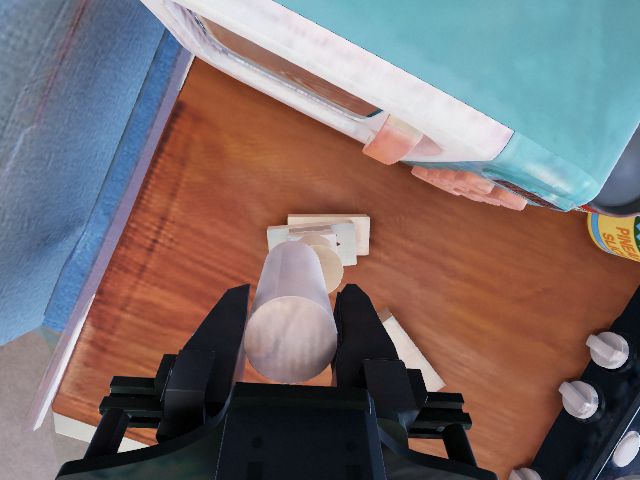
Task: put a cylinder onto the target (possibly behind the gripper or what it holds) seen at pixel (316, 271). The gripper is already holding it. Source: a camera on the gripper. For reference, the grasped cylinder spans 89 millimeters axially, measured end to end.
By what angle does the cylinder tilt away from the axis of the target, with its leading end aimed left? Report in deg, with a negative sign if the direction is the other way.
-1
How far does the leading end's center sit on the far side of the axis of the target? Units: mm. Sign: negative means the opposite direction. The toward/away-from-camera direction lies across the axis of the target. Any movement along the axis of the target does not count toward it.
-5.1
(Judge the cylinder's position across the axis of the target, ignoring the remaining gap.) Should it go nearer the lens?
No
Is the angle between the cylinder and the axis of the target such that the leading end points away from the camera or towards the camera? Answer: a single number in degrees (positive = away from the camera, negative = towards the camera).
1
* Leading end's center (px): (292, 267)
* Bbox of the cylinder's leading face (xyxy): [264, 240, 320, 294]
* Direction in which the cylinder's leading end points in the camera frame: [-0.06, -0.19, 0.98]
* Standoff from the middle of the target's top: 3.5 mm
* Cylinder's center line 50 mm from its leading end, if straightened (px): (293, 300)
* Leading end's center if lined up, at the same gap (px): (317, 273)
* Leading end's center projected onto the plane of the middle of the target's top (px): (292, 266)
